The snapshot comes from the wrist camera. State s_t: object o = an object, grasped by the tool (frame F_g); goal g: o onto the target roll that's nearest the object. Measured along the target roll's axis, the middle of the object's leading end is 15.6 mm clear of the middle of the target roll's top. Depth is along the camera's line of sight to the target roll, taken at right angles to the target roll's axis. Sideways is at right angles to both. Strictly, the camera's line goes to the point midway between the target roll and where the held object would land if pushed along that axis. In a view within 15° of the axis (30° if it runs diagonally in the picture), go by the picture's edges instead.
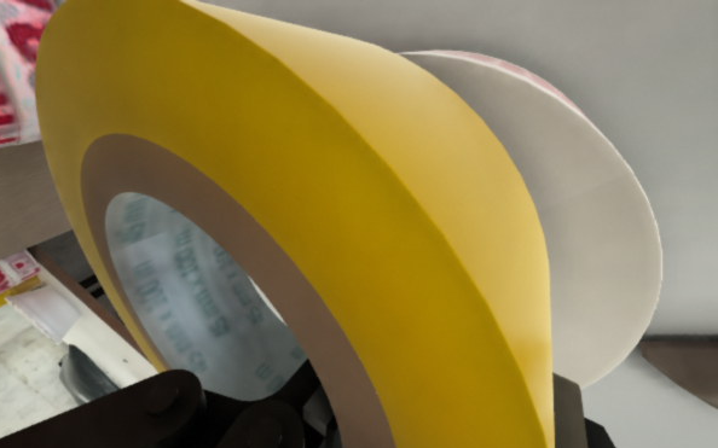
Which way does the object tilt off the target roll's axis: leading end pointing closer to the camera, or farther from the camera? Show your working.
Leading end at [309, 267]
30 mm back along its center line: [240, 322]
If it were straight, that would be at [249, 332]
The difference has a component of 2.0 px closer to the camera
At about 1.62 px/mm, that's 2.0 / 1.62 = 1.2 mm
Its tail end leans asin(1.2 / 30) = 2° that way, so its leading end points farther from the camera
So: farther
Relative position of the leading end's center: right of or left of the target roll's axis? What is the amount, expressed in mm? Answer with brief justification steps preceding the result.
Leading end at [309, 267], target roll at [379, 279]
Gap along the axis ≈ 15.6 mm
Pushed straight on, it lands at [331, 244]
Its miss has a component of 59.8 px left
Scale that way ≈ 2.65 px/mm
Offset = 59.8 / 2.65 = 22.6 mm
So: left, 22.6 mm
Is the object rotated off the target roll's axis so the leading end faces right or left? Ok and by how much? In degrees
right, 7 degrees
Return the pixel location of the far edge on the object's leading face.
[265, 342]
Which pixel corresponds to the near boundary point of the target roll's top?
[553, 91]
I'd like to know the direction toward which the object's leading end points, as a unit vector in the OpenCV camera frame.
[0.55, -0.41, 0.72]
